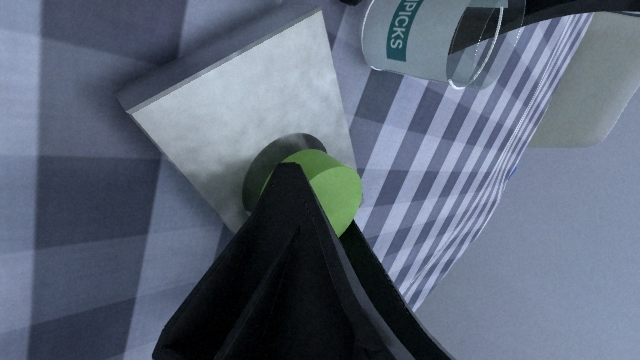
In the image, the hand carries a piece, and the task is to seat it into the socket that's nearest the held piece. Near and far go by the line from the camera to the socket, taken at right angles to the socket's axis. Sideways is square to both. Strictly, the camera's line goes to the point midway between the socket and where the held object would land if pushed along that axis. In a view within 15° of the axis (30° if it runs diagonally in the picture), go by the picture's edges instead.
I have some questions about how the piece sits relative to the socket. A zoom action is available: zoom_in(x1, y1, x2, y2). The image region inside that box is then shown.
zoom_in(170, 90, 380, 300)
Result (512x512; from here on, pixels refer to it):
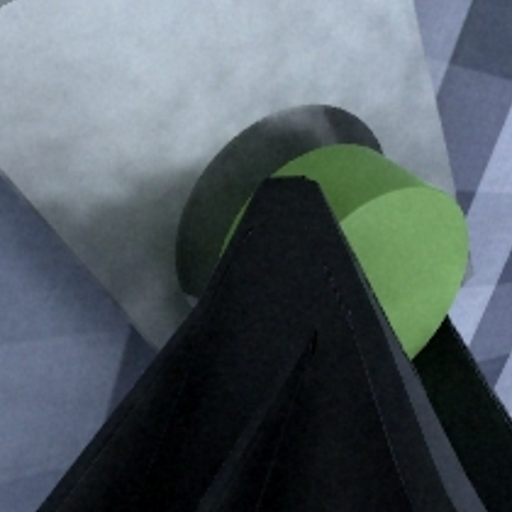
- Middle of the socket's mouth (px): [292, 224]
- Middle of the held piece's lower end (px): [318, 249]
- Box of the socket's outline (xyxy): [175, 105, 387, 331]
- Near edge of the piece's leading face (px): [250, 195]
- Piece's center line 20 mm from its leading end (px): [376, 296]
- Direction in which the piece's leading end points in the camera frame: [-0.62, -0.44, 0.65]
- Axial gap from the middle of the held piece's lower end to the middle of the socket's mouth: 3.7 mm
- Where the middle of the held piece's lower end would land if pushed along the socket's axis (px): [309, 241]
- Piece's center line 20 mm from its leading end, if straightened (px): [377, 295]
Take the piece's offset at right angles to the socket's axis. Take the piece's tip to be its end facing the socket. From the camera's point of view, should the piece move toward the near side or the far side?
Toward the near side.
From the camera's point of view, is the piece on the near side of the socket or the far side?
The far side.
